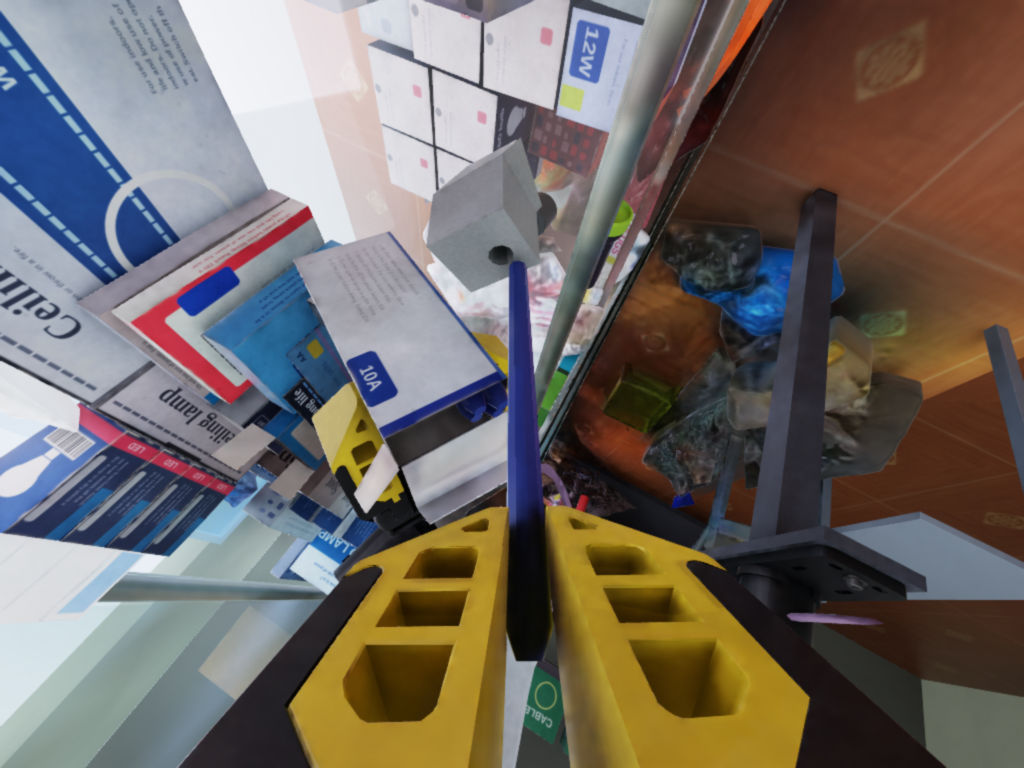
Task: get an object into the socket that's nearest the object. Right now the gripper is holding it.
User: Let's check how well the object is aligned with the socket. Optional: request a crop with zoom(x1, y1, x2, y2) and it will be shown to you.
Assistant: zoom(460, 220, 590, 350)
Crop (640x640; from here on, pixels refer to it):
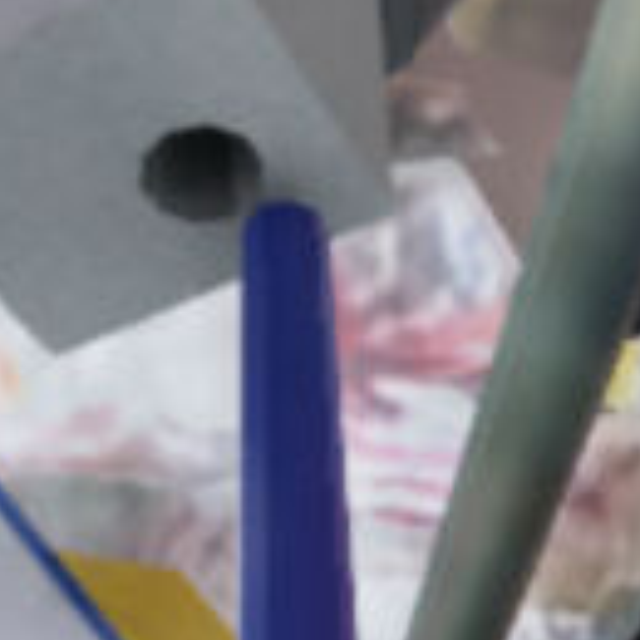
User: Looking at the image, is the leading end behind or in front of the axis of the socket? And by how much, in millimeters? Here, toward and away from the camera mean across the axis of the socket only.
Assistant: 3.2 mm behind
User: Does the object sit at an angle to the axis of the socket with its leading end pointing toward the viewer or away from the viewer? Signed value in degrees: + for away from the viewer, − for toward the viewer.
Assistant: 9
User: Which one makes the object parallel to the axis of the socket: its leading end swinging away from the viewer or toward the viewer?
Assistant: toward
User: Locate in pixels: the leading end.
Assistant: (284, 238)
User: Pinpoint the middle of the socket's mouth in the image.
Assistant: (202, 175)
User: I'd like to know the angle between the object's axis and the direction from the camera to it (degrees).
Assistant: 36
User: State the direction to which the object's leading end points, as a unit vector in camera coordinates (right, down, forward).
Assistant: [-0.01, -0.80, 0.60]
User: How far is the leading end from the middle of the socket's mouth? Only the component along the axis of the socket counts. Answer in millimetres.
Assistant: 4.4 mm
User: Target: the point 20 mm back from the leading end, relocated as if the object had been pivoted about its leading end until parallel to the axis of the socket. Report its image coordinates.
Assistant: (290, 414)
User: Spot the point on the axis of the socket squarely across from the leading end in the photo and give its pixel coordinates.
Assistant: (202, 212)
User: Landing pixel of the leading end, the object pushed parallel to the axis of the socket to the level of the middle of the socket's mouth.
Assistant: (283, 202)
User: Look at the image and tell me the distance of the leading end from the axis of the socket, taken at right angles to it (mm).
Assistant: 7.9
